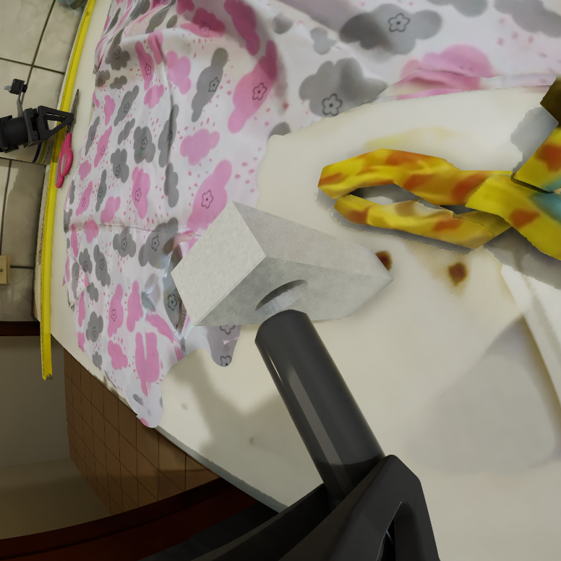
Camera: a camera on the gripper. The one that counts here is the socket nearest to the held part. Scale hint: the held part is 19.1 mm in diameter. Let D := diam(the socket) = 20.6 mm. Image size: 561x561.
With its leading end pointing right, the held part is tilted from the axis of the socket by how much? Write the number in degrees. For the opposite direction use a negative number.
2
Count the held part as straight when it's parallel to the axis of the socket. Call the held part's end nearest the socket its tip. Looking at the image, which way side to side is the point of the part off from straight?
Right
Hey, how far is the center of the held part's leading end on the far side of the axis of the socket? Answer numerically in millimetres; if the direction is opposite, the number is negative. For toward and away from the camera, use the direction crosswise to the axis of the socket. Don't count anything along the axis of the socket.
-4
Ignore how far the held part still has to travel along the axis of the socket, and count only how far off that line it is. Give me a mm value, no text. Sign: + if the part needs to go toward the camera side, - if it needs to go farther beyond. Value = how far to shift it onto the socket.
-4
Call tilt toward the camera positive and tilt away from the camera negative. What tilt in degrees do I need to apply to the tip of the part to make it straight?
+3°
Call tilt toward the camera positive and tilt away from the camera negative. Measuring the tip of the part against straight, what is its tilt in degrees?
-3°
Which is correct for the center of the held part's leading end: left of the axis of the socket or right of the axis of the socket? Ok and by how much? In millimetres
Left, 5 mm
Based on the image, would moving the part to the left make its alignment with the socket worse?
Yes
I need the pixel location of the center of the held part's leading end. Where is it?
x=277, y=321
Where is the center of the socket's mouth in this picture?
x=281, y=298
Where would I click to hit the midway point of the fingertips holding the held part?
x=369, y=482
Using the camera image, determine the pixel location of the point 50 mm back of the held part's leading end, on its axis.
x=350, y=461
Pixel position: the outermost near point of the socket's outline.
x=276, y=288
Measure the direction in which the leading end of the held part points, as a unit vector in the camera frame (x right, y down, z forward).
[-0.38, -0.73, 0.56]
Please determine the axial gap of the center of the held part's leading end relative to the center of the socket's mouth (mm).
8 mm
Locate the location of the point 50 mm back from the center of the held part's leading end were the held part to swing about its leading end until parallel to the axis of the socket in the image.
x=355, y=458
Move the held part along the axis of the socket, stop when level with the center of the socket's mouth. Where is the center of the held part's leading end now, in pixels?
x=266, y=302
